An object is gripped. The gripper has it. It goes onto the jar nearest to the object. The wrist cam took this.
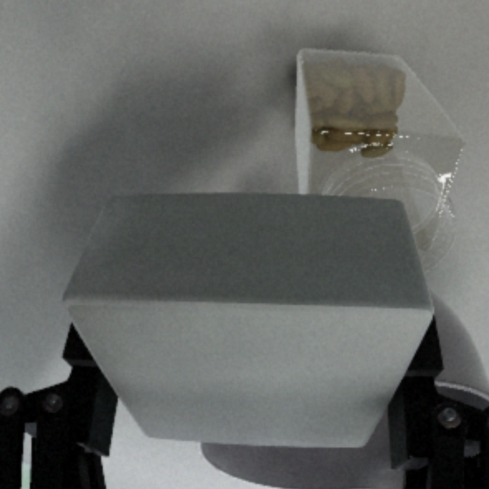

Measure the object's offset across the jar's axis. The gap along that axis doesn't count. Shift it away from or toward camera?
Away

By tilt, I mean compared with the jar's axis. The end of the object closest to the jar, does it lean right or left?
It leans right.

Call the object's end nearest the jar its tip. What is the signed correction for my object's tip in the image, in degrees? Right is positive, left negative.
-1.6°

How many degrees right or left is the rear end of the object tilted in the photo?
1.6° left.

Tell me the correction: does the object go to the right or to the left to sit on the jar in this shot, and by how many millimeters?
To the right, 39 millimeters
